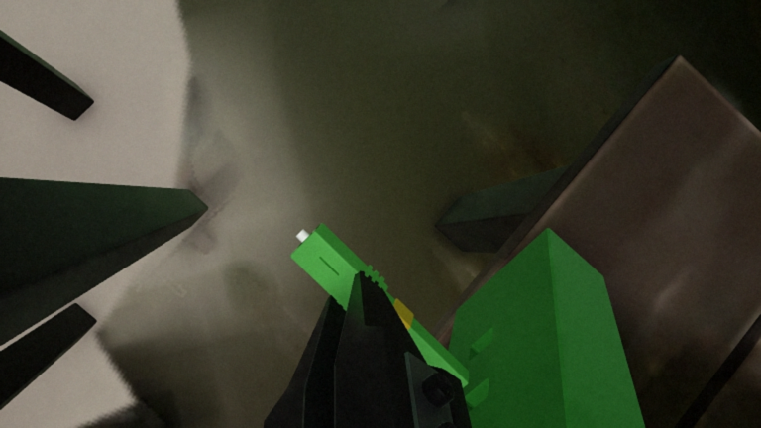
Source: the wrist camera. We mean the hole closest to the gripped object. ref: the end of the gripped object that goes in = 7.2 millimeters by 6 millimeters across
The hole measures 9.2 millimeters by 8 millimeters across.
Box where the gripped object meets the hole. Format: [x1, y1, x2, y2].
[400, 308, 520, 428]
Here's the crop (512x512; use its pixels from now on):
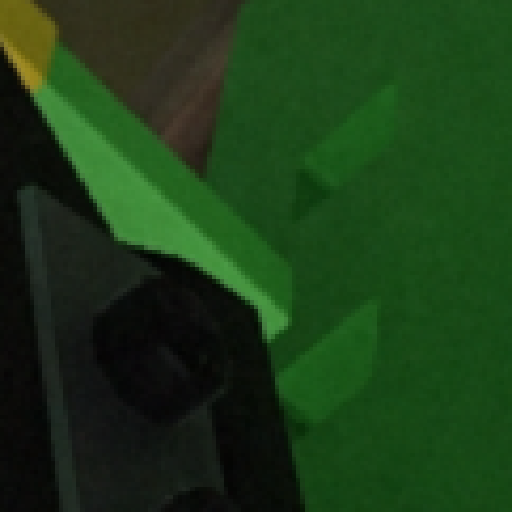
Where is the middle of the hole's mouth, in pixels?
(317, 382)
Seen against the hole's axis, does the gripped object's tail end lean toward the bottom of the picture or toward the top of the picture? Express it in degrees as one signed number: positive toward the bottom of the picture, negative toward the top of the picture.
-3
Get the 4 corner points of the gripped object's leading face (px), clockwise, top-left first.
(205, 344), (298, 268), (296, 324), (200, 402)
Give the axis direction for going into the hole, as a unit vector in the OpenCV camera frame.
[0.75, 0.66, 0.07]
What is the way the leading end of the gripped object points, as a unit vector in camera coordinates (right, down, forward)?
[0.71, 0.70, 0.07]
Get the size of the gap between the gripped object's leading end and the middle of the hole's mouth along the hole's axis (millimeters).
3.9 mm
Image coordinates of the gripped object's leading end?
(249, 334)
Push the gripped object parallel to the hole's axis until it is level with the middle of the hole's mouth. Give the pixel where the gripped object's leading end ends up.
(301, 379)
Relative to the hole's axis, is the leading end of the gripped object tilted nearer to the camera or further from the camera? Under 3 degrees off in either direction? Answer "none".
none
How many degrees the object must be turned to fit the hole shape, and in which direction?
6° clockwise
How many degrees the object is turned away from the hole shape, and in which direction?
6° counterclockwise
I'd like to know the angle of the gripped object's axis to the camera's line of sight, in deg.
70 degrees
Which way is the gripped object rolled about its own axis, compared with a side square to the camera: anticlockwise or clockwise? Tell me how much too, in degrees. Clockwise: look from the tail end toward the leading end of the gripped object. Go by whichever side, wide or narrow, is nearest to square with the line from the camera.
Clockwise, 23 degrees
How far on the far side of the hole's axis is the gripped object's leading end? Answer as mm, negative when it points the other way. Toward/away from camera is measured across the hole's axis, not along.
+2.1
